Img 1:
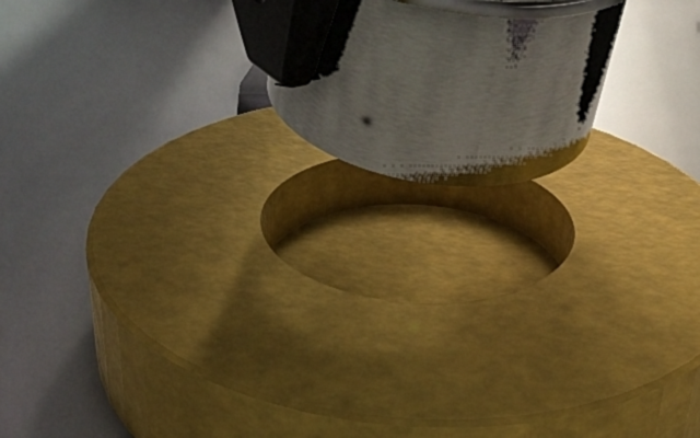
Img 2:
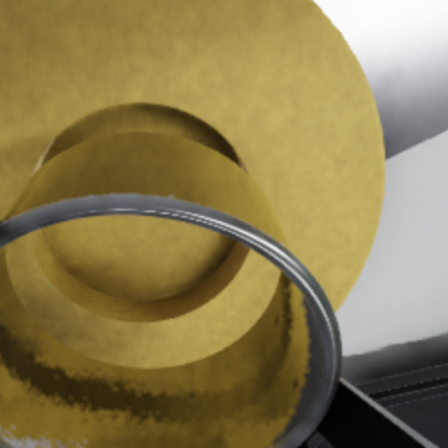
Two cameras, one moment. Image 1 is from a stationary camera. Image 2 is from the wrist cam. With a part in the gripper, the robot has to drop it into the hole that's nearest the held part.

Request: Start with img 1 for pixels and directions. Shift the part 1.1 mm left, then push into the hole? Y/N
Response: No. Swing the part's back end 6° left and 5° away from the camera, pivoting on its leading end. Then make that move, and push it straight in.
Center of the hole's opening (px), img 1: (416, 218)
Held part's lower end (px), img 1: (429, 97)
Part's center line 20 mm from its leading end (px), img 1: (445, 5)
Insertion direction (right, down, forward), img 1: [-0.02, 0.88, 0.48]
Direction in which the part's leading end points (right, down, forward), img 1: [-0.12, 0.82, 0.56]
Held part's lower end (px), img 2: (142, 270)
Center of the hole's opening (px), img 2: (140, 225)
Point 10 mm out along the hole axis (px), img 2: (140, 238)
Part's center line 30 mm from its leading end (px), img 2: (133, 361)
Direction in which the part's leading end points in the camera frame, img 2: [0.05, -0.57, 0.82]
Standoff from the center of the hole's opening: 27.6 mm
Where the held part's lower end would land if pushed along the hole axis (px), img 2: (142, 228)
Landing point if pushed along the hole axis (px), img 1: (422, 218)

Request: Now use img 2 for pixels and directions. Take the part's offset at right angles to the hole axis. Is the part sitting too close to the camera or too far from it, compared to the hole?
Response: Too far

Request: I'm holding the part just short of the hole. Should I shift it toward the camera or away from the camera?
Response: I should shift it toward the camera.
